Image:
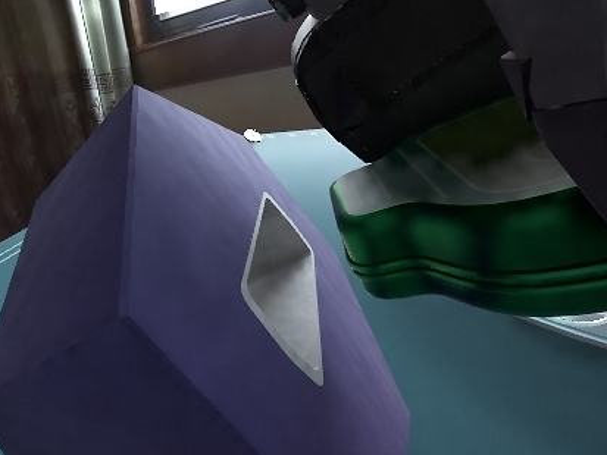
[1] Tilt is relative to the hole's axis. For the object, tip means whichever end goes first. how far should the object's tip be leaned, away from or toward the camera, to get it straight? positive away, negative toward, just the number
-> +6°
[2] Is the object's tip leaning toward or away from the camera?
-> It's leaning toward the camera.
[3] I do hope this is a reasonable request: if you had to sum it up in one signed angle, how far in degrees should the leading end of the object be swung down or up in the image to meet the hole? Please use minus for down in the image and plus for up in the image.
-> -11°
